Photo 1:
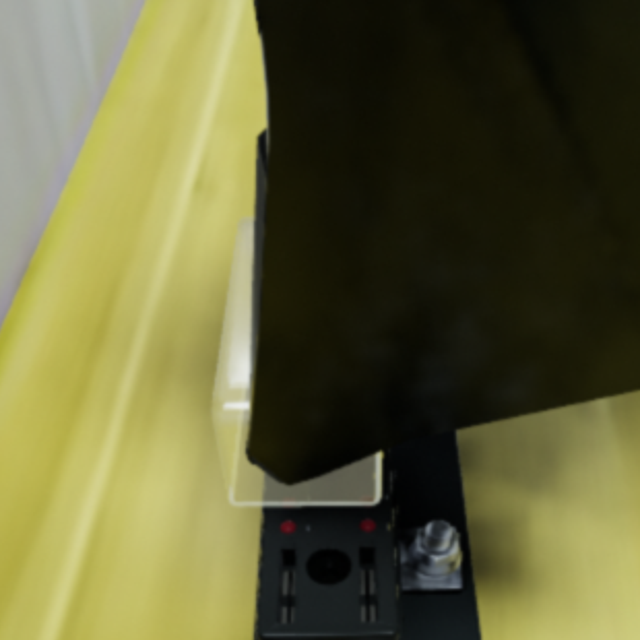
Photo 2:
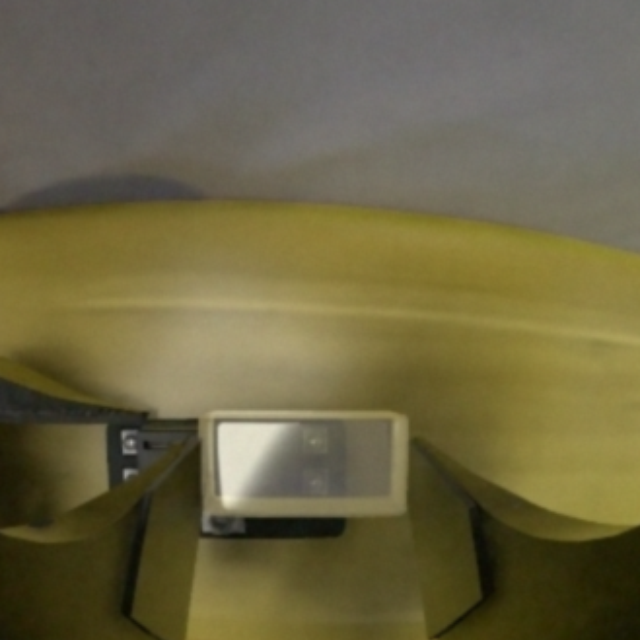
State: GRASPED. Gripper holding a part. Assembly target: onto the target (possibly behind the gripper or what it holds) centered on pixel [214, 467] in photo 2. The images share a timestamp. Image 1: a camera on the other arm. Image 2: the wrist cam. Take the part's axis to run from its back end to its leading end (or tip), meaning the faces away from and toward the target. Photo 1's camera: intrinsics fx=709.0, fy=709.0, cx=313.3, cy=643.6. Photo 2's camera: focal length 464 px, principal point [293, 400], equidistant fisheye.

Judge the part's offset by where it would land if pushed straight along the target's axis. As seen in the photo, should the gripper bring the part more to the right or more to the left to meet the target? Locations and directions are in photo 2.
It should bring it more to the left.

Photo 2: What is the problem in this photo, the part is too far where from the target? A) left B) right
B

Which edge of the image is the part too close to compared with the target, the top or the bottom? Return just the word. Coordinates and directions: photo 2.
top

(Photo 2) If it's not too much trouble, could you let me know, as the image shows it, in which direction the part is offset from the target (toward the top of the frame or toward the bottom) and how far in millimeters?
Toward the top of the frame, 4.9 mm
